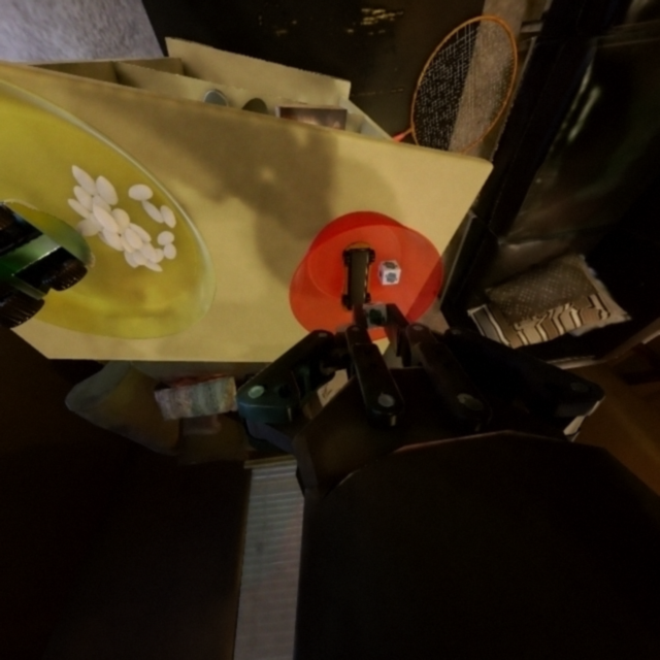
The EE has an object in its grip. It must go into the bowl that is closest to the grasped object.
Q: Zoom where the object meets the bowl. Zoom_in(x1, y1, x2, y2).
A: zoom_in(240, 150, 490, 400)
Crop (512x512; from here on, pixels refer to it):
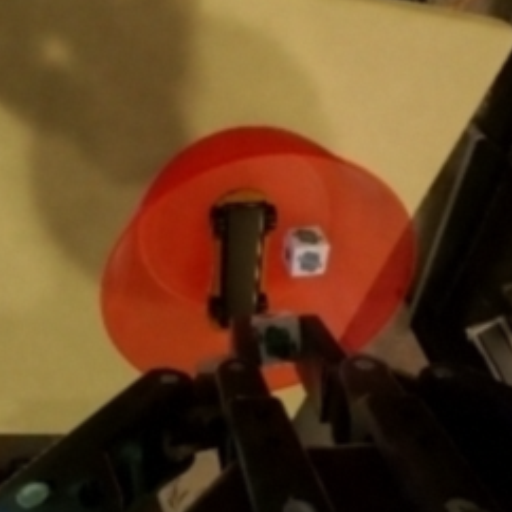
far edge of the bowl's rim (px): (282,387)
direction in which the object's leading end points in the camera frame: [-0.01, -0.23, 0.97]
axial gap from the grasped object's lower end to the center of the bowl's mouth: 17 mm
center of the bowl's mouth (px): (256,303)
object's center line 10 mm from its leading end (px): (273,339)
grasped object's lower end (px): (268,334)
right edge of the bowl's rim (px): (412,254)

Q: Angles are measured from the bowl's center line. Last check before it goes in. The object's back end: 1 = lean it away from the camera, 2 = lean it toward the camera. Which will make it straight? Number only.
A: 1
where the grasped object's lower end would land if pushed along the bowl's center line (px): (258,303)

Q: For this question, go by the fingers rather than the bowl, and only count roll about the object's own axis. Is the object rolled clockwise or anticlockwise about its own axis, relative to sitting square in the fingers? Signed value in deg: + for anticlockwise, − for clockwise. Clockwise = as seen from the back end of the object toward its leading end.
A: 9
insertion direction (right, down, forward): [-0.10, -0.76, 0.64]
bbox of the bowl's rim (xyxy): [104, 154, 412, 394]
